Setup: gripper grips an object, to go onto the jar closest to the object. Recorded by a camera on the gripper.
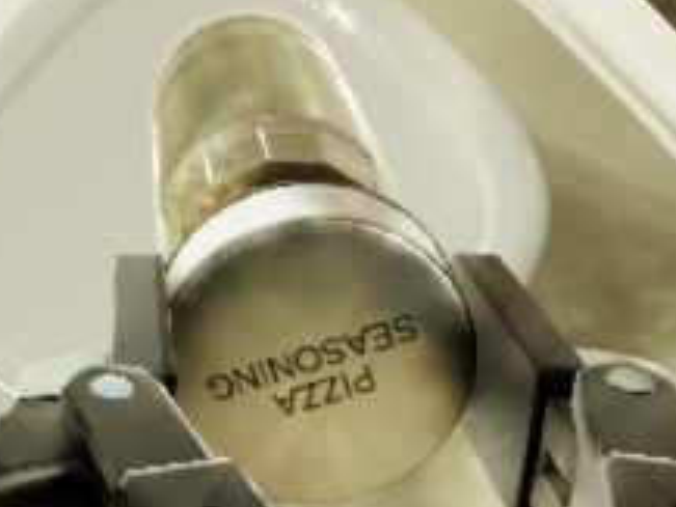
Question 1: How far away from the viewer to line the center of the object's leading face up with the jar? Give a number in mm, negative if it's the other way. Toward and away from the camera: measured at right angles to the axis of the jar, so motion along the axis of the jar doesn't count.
-2.5

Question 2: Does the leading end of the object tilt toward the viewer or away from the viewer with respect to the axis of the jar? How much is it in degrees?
Away, 6 deg
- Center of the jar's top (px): [286, 262]
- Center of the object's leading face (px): [304, 323]
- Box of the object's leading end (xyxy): [152, 178, 458, 456]
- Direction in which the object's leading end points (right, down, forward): [0.02, -0.34, 0.94]
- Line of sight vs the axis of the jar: 28 deg
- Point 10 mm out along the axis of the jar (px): [293, 292]
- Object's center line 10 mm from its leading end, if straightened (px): [314, 360]
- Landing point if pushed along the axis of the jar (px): [291, 275]
